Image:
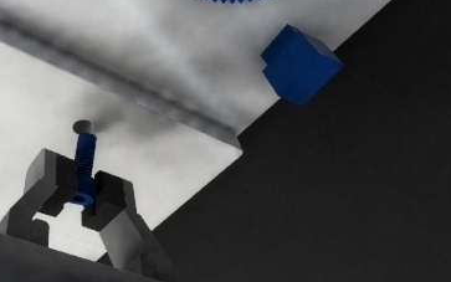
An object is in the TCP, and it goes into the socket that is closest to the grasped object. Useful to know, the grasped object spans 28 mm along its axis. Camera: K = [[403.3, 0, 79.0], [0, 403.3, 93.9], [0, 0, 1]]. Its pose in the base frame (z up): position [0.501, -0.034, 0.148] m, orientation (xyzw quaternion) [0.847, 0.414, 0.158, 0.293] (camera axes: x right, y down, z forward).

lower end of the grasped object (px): (87,136)
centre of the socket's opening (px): (83,127)
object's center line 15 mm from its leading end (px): (82,168)
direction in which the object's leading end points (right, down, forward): [0.14, -0.80, 0.59]
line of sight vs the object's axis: 60 degrees
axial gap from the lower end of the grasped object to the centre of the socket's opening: 4.6 mm
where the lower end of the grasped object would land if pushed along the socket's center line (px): (87,129)
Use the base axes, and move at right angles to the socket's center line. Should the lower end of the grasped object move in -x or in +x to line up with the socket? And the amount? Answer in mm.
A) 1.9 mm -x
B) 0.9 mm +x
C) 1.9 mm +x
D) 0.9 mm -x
A
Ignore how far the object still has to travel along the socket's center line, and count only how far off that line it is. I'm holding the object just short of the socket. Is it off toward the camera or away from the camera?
It's off away from the camera.
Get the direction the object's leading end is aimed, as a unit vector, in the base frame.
[-0.10, 0.28, -0.95]
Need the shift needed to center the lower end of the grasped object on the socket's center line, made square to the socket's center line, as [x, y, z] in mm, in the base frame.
[-1.9, -0.7, 0.0]
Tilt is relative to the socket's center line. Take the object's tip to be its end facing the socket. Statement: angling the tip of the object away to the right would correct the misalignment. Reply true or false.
false
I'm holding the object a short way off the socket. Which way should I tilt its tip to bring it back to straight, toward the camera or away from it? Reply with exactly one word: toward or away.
away
